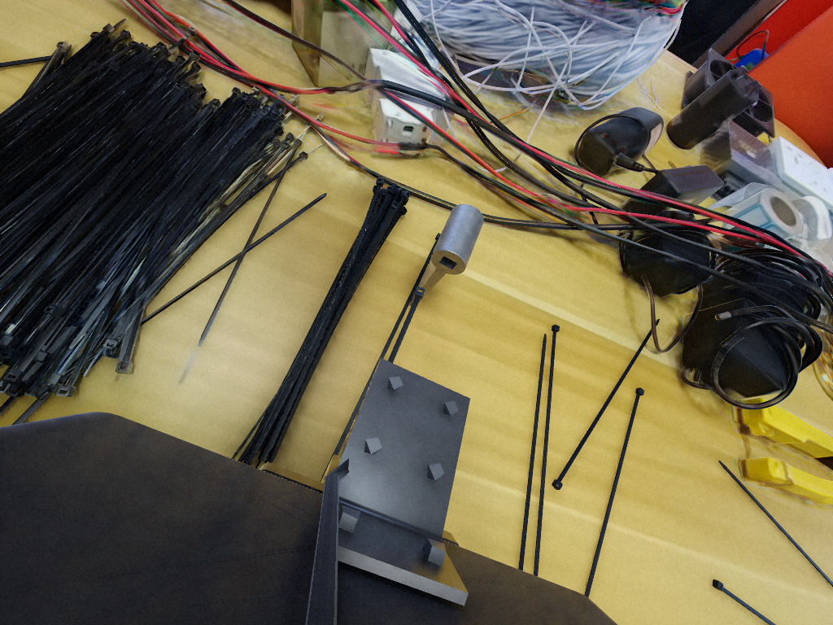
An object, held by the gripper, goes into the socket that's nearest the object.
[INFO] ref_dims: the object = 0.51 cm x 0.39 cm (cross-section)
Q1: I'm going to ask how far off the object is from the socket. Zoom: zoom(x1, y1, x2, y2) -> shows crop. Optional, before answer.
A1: zoom(380, 230, 480, 330)
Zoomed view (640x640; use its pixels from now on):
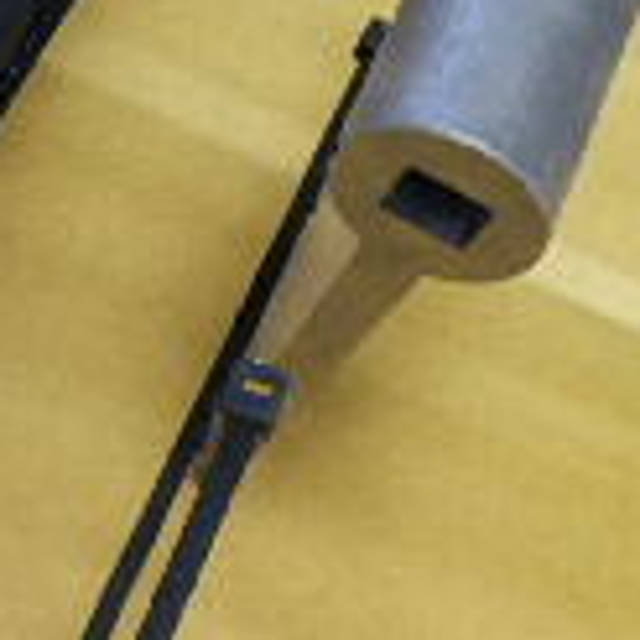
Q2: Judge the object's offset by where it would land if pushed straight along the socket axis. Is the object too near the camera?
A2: No
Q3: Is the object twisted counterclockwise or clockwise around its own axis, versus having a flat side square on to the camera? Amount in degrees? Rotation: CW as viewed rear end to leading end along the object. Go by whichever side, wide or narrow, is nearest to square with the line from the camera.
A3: Unclear from this view: probably between 1 degree counterclockwise and 37 degrees counterclockwise. I'd look again from closer, or from another side.
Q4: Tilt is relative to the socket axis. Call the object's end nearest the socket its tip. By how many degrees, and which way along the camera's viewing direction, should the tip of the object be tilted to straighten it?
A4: 8° away from the camera
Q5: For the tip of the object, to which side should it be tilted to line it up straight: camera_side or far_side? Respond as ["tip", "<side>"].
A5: ["tip", "far_side"]
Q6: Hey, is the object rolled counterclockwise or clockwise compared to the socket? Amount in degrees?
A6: Hard to tell from this view: somewhere between 14 degrees counterclockwise and 49 degrees counterclockwise. A closer look or another angle would help.
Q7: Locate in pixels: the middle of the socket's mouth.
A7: x=435, y=209
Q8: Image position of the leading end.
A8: x=266, y=372
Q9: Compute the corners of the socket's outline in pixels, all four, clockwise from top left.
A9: x=409, y=164, x=496, y=212, x=461, y=252, x=376, y=205
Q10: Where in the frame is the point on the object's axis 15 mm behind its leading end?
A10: x=199, y=526
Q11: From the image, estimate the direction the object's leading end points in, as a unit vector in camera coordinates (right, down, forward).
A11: [0.37, -0.87, 0.32]
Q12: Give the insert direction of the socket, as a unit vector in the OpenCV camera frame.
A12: [0.36, -0.82, 0.45]
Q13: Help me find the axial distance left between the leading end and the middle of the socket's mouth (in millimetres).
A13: 20.6
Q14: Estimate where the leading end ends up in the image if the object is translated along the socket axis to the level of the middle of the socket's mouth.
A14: x=347, y=189
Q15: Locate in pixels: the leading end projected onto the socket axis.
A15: x=357, y=395
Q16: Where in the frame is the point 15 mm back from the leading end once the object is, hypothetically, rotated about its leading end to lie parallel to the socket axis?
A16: x=201, y=516
